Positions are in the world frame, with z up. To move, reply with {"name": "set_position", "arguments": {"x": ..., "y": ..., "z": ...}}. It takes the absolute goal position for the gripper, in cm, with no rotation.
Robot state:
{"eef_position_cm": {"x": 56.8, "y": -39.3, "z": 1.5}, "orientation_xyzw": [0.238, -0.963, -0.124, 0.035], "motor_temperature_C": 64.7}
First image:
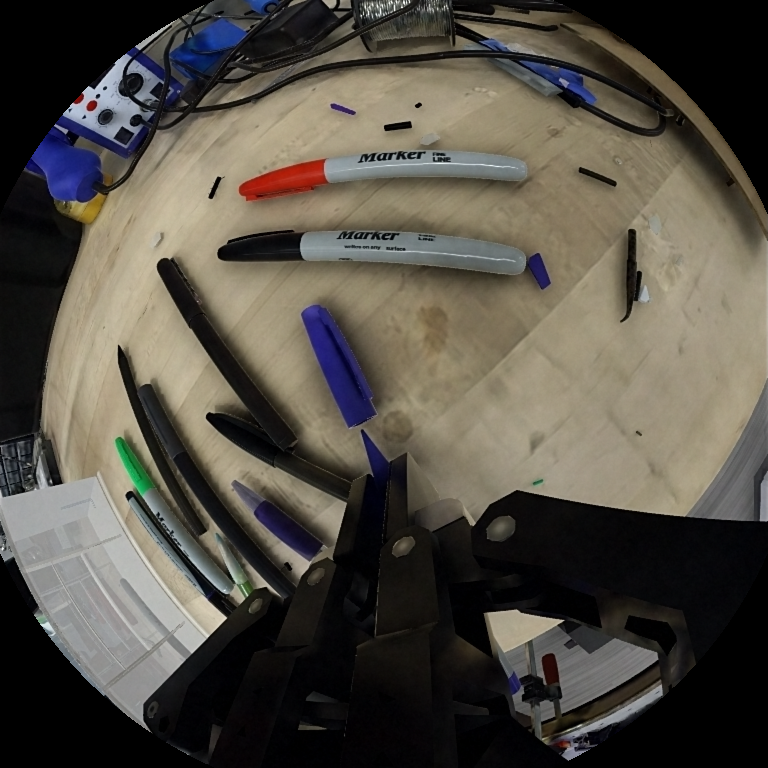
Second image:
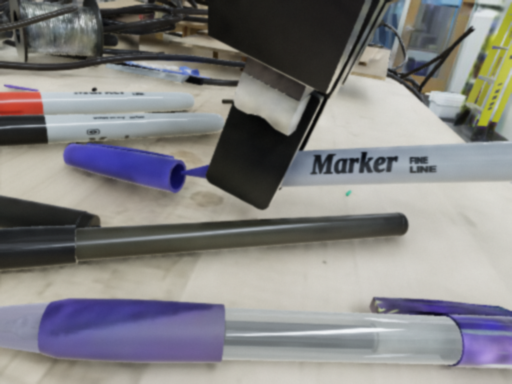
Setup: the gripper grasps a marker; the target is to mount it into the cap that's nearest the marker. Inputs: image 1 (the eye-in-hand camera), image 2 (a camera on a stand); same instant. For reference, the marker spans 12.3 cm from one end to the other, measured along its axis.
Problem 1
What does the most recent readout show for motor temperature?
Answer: 64.7 C
